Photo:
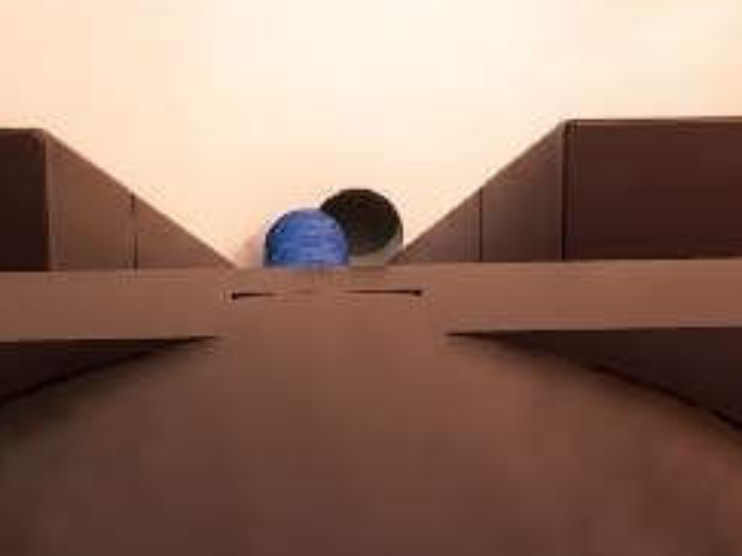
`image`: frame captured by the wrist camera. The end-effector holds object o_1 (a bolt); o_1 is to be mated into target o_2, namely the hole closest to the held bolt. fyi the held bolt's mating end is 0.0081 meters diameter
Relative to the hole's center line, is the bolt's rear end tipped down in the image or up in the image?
down

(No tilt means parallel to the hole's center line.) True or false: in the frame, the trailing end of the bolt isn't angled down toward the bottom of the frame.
False

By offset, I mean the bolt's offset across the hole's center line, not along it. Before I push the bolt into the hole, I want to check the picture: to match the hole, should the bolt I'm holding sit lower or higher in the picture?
higher

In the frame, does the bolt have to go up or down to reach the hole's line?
It has to go up in the frame.

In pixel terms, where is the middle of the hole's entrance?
(356, 234)

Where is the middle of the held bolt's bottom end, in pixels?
(305, 247)

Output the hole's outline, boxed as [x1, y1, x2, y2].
[311, 190, 401, 279]

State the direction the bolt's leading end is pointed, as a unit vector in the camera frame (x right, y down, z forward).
[-0.06, -0.33, 0.94]

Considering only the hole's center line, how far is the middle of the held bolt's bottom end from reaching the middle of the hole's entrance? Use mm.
Can't tell exactly when looking along the axis: about 0 to 7 mm. A side view would help.

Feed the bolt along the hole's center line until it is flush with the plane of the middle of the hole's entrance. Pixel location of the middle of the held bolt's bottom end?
(306, 244)
